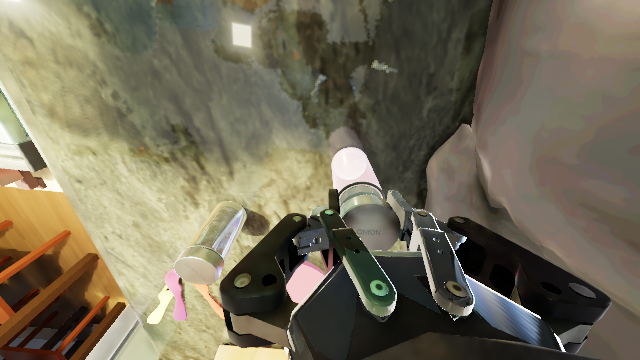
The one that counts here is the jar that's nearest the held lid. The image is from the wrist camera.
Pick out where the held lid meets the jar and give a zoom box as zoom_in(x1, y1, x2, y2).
zoom_in(300, 130, 410, 240)
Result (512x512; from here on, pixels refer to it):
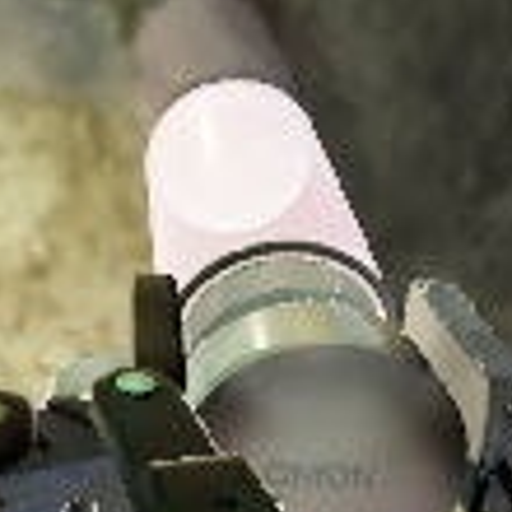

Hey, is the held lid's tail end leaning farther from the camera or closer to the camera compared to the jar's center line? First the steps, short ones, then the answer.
Leading end at (302, 426)
10 mm back along its center line: (315, 462)
If it were straight, that would be at (314, 471)
The difference has a component of 8.0 px closer to the camera
At about 4.99 px/mm, that's 8.0 / 4.99 = 1.6 mm
Its tail end leans asin(1.6 / 10) = 9° that way, so its leading end points farther from the camera
So: closer

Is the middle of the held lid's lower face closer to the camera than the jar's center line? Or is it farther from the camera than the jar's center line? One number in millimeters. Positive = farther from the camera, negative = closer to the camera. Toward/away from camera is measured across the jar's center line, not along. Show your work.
Leading end at (302, 426), jar at (288, 376)
Gap along the axis ≈ 18.6 mm
Pushed straight on, it lands at (282, 353)
Its miss has a component of 23.3 px closer to the camera
Scale that way ≈ 4.51 px/mm
Offset = 23.3 / 4.51 = 5.2 mm
So: -5.2
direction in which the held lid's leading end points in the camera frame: [0.01, -0.35, 0.94]
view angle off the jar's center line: 40°
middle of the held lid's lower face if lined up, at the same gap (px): (308, 449)
